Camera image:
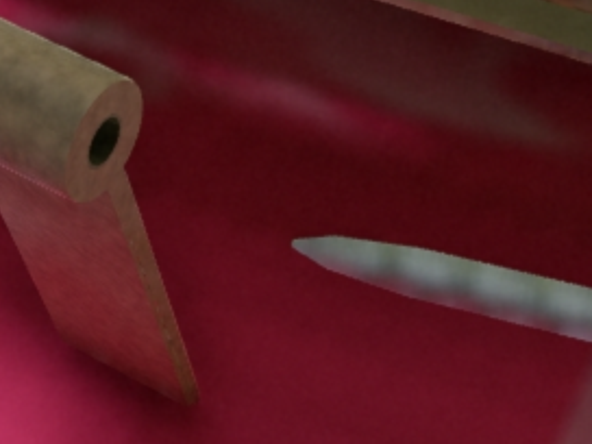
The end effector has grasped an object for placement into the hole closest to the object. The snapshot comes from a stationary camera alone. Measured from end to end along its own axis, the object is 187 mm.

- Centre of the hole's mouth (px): (104,141)
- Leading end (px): (293,243)
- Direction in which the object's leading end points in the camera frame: [-0.88, -0.28, 0.39]
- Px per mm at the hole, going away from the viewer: 4.7
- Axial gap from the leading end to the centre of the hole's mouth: 21 mm
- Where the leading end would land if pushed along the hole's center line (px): (106,152)
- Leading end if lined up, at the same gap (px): (292,232)
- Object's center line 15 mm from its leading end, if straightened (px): (432,310)
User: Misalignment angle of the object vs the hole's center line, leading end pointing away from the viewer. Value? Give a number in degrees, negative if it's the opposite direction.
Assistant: -0.9
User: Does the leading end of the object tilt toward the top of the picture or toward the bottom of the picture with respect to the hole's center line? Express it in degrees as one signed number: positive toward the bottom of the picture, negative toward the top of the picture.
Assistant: +11.5
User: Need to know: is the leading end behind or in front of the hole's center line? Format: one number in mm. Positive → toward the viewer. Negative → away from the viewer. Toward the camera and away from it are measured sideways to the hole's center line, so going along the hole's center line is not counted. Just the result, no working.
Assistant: -1
